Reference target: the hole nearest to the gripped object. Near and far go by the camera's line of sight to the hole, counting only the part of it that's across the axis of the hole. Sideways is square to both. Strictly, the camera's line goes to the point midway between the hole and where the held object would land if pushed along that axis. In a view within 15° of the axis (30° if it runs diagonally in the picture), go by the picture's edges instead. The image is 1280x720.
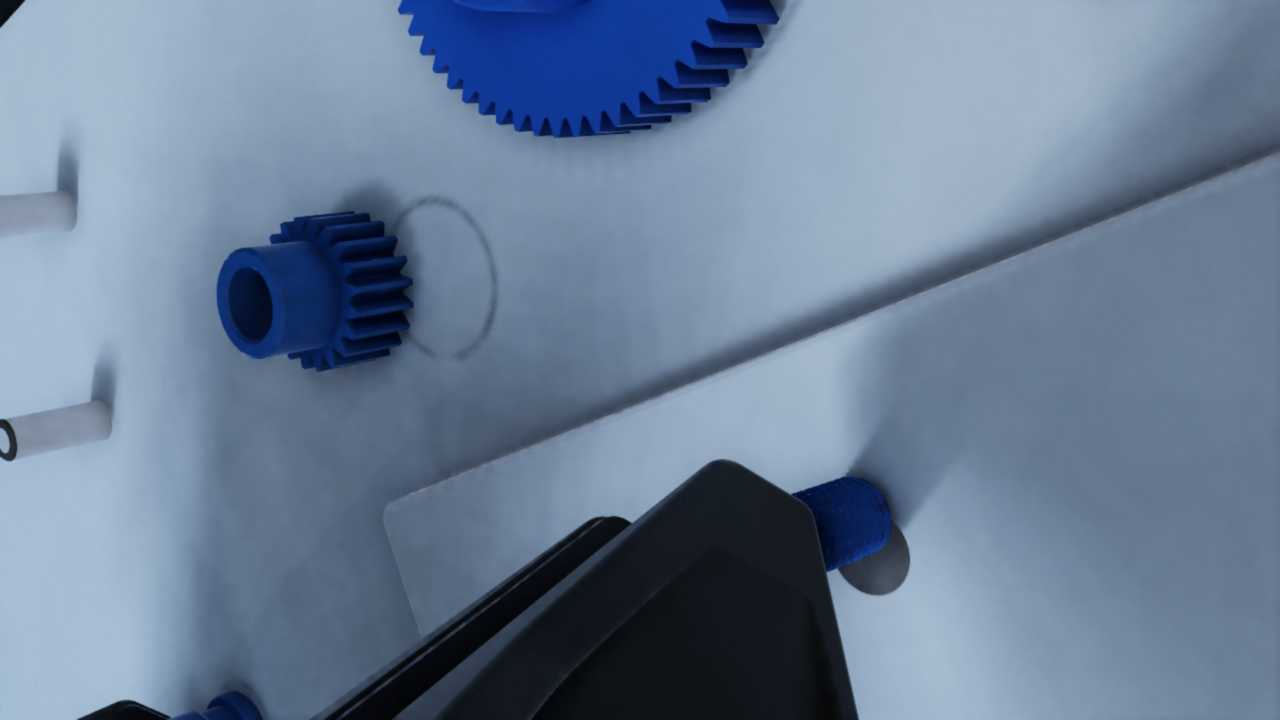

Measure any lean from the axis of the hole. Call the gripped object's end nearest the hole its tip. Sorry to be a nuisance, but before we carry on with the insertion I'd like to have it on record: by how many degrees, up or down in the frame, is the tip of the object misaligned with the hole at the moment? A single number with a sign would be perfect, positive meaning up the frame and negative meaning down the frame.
-3°
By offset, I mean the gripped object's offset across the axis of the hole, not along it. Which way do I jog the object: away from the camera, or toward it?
away
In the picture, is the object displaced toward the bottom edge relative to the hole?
No
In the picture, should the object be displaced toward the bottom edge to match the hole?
Yes
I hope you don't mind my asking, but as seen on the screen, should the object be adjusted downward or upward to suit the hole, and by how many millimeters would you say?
Downward, 3.9 mm
